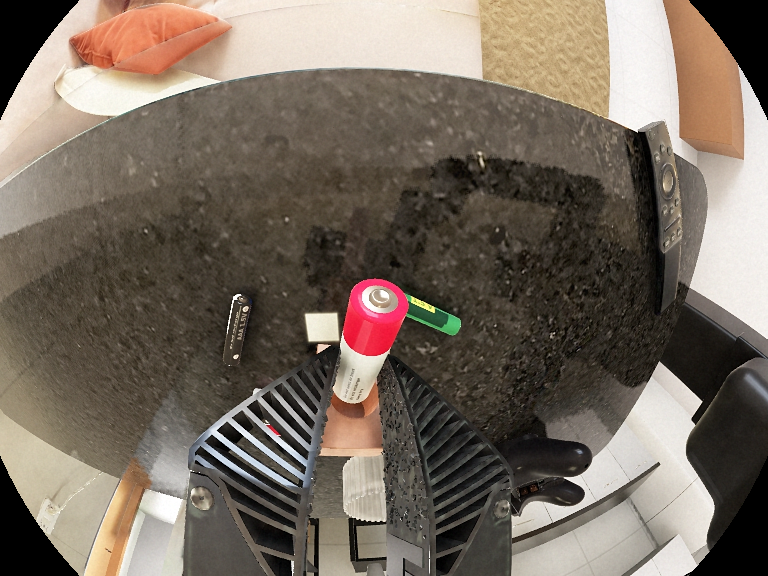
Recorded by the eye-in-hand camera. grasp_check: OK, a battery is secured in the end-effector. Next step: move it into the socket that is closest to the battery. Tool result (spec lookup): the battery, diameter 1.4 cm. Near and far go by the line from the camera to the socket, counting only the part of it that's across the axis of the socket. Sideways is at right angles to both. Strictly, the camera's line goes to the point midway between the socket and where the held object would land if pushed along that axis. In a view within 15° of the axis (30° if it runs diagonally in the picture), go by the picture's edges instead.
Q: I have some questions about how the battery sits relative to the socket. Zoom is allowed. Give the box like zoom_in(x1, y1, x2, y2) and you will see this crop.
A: zoom_in(300, 310, 450, 460)
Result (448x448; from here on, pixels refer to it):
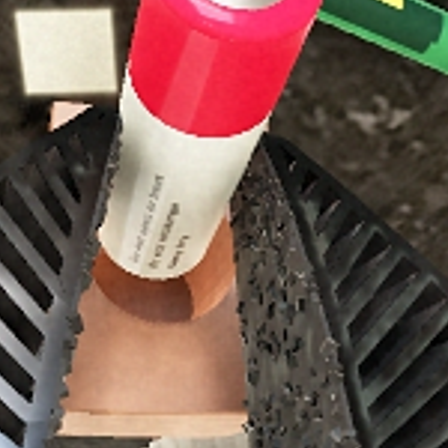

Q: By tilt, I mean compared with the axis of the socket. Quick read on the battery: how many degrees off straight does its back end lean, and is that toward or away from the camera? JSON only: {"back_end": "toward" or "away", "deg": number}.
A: {"back_end": "away", "deg": 5}

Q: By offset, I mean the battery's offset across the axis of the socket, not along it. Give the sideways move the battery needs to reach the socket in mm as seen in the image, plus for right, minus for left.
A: +2.3 mm

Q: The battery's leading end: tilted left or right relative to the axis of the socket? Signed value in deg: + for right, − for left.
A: 4

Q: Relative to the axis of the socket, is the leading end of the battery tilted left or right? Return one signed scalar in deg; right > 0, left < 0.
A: 4

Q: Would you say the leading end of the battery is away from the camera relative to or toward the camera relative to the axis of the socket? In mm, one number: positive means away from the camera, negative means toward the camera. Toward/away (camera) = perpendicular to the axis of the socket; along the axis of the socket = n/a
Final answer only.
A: 0.6

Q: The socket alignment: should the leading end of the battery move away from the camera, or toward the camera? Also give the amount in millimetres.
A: Toward, 0.6 mm

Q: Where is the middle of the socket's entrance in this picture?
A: (163, 250)

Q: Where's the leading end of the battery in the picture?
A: (154, 228)

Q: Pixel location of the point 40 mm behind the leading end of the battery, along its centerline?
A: (217, 35)

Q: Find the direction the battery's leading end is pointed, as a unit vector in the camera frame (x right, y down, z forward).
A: [-0.22, 0.69, 0.69]

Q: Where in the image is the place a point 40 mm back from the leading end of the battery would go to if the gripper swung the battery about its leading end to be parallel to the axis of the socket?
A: (228, 77)

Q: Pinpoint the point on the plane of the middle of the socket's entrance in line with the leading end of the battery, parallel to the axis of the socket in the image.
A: (149, 238)

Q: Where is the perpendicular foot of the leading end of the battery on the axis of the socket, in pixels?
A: (168, 240)
